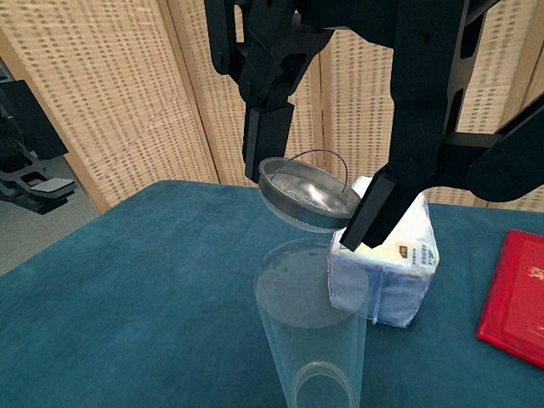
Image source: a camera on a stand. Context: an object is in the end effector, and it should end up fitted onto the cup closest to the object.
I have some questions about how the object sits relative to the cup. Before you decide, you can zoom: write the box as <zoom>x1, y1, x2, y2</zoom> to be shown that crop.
<zoom>150, 90, 450, 390</zoom>
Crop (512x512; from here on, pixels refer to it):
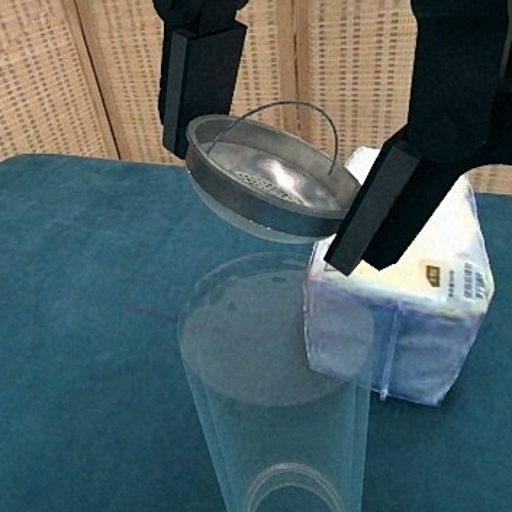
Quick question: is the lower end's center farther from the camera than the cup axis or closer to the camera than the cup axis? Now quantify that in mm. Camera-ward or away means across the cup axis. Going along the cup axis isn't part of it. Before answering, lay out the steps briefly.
Lower end at (256, 202), cup at (271, 314)
Gap along the axis ≈ 46.6 mm
Pushed straight on, it lands at (269, 314)
Its miss has a component of 0.2 px farther from the camera
Scale that way ≈ 2.27 px/mm
Offset = 0.2 / 2.27 = 0.1 mm
Final answer: Farther, 0.1 mm
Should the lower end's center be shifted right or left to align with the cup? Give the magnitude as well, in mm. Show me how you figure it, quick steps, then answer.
Lower end at (256, 202), cup at (271, 314)
Gap along the axis ≈ 46.6 mm
Pushed straight on, it lands at (269, 314)
Its miss has a component of 1.5 px left
Scale that way ≈ 2.92 px/mm
Offset = 1.5 / 2.92 = 0.5 mm
Final answer: Right, 0.5 mm
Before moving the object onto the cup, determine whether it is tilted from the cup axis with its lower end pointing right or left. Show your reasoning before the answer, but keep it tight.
Lower end at (256, 202)
30 mm back along its center line: (302, 106)
If it were straight, that would be at (245, 103)
The difference has a component of 56.7 px right
At about 4.04 px/mm, that's 56.7 / 4.04 = 14.0 mm
Its upper end leans asin(14.0 / 30) = 28° that way, so its lower end points left
Final answer: Left
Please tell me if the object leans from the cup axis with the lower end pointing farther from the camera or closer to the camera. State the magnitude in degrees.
Closer, 4 deg
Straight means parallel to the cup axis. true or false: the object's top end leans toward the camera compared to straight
false
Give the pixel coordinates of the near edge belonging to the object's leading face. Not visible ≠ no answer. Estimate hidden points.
(263, 243)
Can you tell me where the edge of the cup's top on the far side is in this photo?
(263, 251)
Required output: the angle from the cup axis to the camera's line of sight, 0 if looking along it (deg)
41 deg
